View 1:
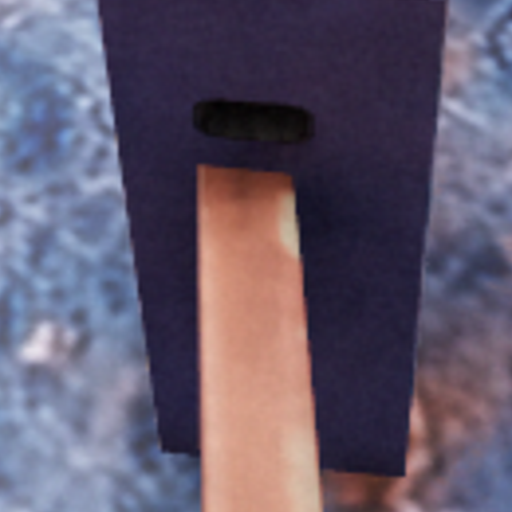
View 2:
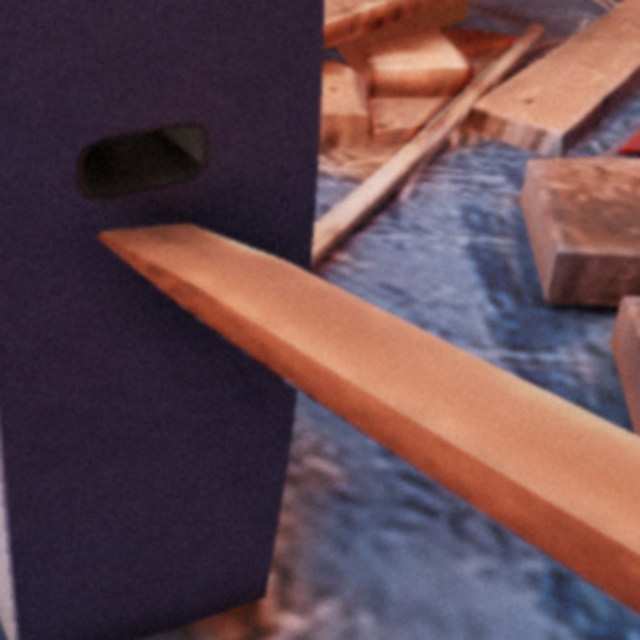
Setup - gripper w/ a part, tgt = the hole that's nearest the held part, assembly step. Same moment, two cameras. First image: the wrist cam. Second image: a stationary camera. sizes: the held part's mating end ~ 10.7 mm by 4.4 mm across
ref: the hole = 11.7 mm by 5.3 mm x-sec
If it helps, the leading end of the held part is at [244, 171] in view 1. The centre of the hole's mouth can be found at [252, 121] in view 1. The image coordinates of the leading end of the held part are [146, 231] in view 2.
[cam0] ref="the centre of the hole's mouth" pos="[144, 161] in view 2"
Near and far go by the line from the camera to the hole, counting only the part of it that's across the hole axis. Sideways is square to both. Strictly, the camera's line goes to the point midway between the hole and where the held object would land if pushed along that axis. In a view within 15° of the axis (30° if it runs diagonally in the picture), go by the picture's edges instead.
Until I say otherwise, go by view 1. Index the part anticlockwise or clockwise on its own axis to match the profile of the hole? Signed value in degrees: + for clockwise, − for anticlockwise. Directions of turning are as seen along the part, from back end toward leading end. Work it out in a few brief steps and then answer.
Across its leading end, its midline runs from [197, 166] to [291, 176]
Matched to the hole, that would run from [197, 173] to [292, 169]
So it's rolled about 12° clockwise
Answer: -12

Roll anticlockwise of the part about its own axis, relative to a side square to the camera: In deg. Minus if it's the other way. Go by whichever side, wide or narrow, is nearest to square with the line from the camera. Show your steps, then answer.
Across its leading end, its midline runs from [197, 166] to [291, 176]
Square to the camera, that would run from [197, 173] to [292, 170]
So it's rolled about 12° clockwise
Answer: -12

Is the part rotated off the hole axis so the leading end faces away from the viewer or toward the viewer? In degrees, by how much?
5° away

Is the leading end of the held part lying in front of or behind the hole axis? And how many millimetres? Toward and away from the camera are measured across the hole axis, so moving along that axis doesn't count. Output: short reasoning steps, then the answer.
View 1: leading end at [244, 171], hole at [252, 121]
View 2: leading end at [146, 231], hole at [144, 161]
Let g be the gap along the axis, d the offset away from view 1's camera, and s the offset to the right in view 1
s ≈ 0.2 mm
In view 1 it looks 5.6 mm out along the axis: 0.72 g + 0.69 d = 5.6
In view 2 it looks 4.5 mm across the axis (down is positive): 0.77 d - 0.64 s = 4.5
Solving: g = 2.0 mm, d = 6.0 mm
Answer: 6.0 mm behind

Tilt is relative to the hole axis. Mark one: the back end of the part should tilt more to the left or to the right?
left

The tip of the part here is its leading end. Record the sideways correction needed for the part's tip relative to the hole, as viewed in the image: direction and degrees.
Right, 9°

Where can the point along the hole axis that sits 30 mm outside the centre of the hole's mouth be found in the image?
[208, 344]

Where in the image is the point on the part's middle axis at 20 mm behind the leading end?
[249, 309]

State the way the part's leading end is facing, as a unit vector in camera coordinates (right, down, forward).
[-0.01, -0.76, 0.65]

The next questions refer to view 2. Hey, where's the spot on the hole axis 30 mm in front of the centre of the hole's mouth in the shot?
[326, 332]

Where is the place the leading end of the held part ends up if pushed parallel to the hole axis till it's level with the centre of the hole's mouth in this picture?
[137, 221]

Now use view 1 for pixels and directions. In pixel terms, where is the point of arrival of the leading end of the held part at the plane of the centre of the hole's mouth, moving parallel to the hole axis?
[247, 158]

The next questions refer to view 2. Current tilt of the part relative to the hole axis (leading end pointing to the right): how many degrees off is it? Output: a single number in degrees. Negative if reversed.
-10

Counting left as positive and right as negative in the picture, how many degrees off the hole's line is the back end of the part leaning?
-10°
